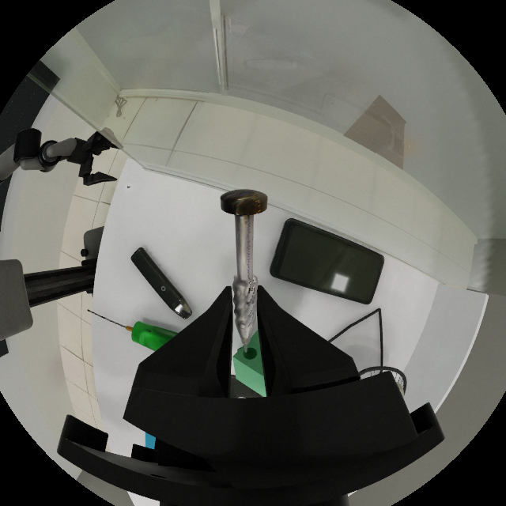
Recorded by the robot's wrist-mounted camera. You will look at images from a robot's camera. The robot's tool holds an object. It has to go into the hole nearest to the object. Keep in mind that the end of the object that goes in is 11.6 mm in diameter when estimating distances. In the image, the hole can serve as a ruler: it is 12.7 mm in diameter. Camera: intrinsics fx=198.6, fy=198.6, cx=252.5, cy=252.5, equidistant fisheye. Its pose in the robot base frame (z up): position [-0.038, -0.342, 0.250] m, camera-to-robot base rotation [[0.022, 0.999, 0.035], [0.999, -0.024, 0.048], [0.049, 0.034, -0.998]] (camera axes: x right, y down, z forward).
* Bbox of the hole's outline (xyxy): [242, 347, 257, 359]
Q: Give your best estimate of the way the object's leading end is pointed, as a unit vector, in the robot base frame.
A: [0.83, -0.01, -0.55]
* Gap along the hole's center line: 12 mm
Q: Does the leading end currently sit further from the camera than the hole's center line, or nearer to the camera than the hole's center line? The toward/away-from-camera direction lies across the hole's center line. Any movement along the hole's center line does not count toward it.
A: Nearer
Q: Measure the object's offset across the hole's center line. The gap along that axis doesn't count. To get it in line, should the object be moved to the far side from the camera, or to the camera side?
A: To the far side from the camera, 5 mm.
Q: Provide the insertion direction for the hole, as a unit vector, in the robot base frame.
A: [0.87, 0.00, -0.49]
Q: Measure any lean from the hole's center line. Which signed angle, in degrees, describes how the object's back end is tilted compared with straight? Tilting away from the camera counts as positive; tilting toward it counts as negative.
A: -4°
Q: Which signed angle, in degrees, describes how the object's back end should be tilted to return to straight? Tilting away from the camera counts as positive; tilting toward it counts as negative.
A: +4°
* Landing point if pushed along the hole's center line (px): [246, 357]
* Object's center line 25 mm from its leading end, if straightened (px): [245, 334]
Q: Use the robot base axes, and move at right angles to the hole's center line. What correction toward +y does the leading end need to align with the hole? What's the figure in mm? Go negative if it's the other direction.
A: 4
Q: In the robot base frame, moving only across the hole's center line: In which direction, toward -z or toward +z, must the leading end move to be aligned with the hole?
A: -z
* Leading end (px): [245, 351]
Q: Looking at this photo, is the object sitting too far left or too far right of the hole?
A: It's sitting too far left.
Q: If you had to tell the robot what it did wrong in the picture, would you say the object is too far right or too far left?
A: I'd say it's too far left.
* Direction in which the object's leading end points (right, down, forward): [-0.02, 0.82, 0.58]
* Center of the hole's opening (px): [250, 353]
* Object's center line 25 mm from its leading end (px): [245, 336]
